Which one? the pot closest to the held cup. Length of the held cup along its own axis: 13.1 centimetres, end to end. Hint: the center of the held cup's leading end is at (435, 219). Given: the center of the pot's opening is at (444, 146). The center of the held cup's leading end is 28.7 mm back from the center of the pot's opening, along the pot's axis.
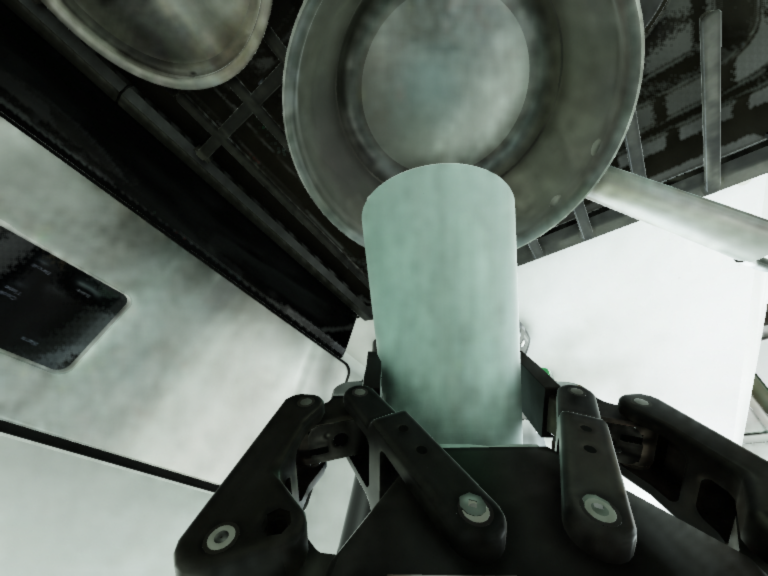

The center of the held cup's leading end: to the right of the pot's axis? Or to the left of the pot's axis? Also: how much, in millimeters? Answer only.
7.8 mm left
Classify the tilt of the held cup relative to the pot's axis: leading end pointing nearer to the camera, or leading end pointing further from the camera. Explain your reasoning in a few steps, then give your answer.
If it were straight, the held cup would be seen about 34° from end-on
It's seen about 54° from end-on
Its back end leans 54 - 34 = 20° further from the camera, so its leading end points nearer to the camera
So: Nearer
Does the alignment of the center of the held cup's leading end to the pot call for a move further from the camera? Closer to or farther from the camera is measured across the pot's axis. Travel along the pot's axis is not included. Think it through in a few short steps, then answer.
Leading end at (435, 219), pot at (444, 146)
Gap along the axis ≈ 28.7 mm
Pushed straight in, it lands at (434, 195)
Its miss has a component of 47.3 px further from the camera
Scale that way ≈ 1.52 px/mm
Offset = 47.3 / 1.52 = 31.1 mm
So: No
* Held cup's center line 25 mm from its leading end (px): (438, 255)
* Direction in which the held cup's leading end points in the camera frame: [0.00, -0.91, 0.41]
